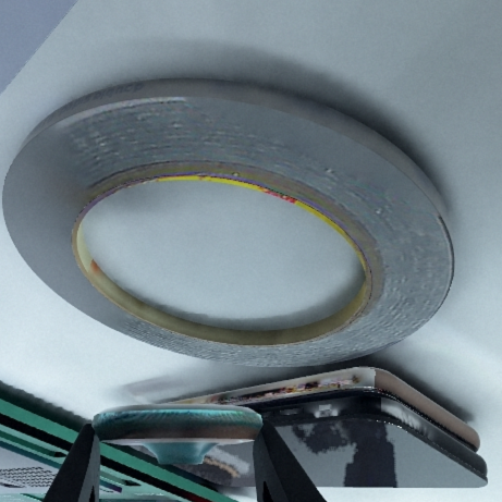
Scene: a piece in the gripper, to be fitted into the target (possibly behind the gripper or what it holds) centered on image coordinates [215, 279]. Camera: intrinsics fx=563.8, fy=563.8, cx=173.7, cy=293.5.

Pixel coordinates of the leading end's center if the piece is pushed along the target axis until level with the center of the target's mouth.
x=202, y=294

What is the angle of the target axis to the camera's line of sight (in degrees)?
58°

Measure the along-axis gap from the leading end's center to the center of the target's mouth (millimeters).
35 mm

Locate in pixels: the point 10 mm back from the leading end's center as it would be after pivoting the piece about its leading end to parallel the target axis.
x=168, y=446

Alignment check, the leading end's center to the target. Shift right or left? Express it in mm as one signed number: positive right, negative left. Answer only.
3

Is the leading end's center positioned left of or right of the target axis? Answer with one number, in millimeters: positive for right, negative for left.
-3

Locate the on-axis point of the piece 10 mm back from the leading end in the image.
x=177, y=448

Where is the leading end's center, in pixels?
x=177, y=408

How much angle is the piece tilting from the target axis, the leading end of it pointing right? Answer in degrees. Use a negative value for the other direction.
-13

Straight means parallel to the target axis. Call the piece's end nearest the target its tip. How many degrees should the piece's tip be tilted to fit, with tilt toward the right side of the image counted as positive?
13°

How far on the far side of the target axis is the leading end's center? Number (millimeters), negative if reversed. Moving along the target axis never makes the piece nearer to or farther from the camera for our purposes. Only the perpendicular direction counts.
10

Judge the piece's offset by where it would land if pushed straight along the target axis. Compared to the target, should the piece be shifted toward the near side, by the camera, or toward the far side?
Toward the near side, 10 mm.

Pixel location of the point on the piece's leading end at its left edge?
x=98, y=409

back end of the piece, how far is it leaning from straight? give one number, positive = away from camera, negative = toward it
+13°

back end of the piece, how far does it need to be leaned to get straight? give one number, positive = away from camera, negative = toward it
-13°

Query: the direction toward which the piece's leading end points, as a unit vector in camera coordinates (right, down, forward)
[-0.01, -0.96, 0.28]

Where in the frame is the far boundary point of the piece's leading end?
x=172, y=414

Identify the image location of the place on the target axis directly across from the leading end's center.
x=189, y=398

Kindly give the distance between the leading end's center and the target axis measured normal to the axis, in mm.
10 mm
